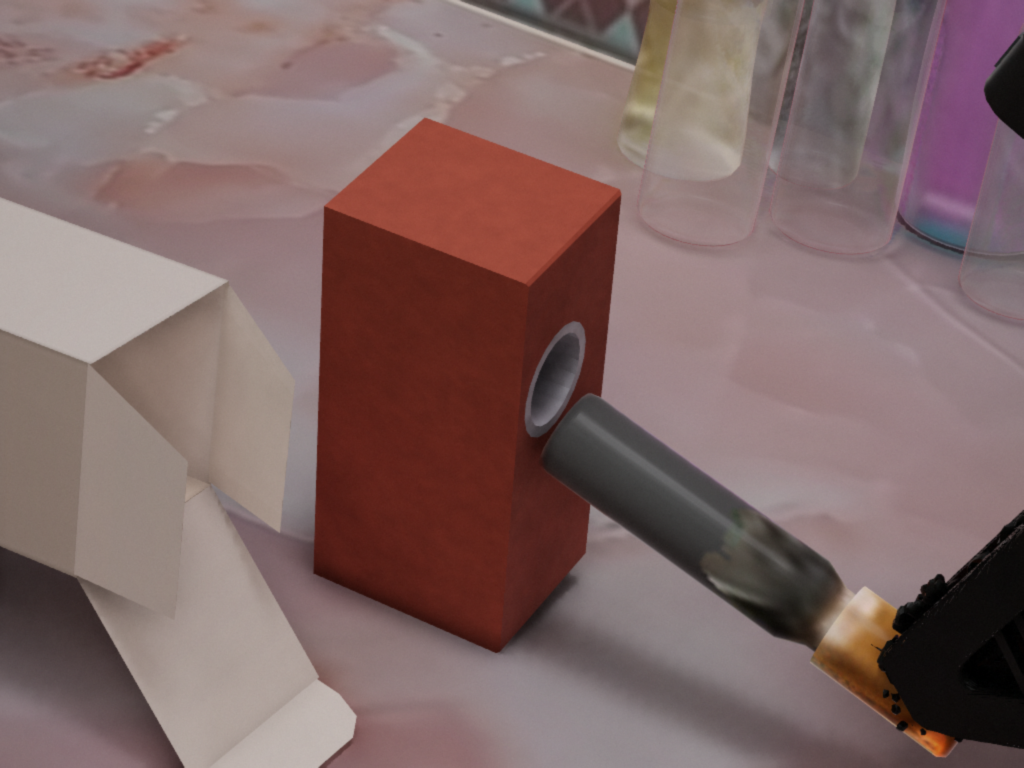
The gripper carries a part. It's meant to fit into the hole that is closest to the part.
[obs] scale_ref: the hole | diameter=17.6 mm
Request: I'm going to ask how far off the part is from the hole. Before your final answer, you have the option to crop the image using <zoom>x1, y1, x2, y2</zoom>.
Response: <zoom>390, 160, 810, 580</zoom>
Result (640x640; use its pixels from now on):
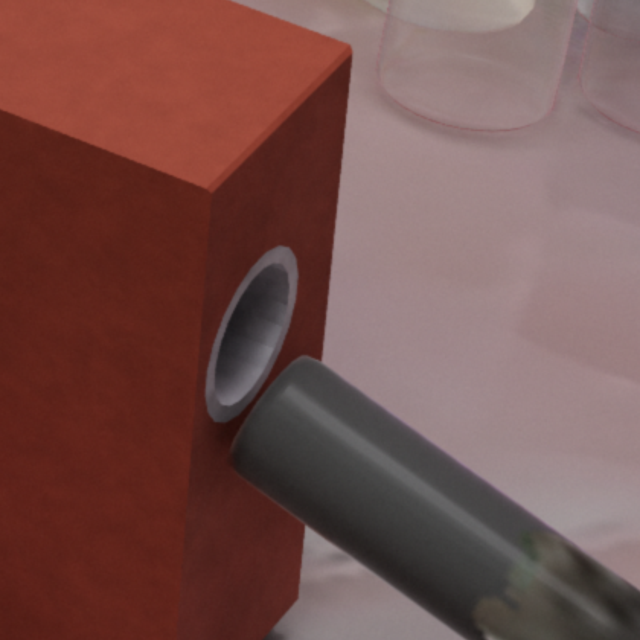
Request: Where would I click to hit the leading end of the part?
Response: (267, 409)
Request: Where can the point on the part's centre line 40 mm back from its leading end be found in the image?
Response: (545, 611)
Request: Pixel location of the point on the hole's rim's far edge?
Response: (276, 344)
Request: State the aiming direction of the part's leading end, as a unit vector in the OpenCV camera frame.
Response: [-0.79, -0.57, 0.21]
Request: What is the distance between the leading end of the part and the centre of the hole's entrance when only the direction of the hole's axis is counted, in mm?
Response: 3.7 mm
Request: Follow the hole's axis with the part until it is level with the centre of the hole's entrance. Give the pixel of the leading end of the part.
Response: (239, 398)
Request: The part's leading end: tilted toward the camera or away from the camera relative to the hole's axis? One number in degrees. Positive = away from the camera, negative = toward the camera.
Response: -8
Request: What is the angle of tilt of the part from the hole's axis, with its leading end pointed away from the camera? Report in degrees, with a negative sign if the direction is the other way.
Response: -8
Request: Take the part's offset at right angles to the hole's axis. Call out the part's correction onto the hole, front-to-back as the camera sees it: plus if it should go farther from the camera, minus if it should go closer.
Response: -4.0 mm
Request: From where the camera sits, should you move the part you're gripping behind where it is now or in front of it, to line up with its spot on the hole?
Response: In front
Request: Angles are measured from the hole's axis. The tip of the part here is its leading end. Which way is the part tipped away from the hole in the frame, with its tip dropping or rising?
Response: rising
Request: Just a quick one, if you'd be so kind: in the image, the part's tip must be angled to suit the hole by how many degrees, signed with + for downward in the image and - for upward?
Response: +14°
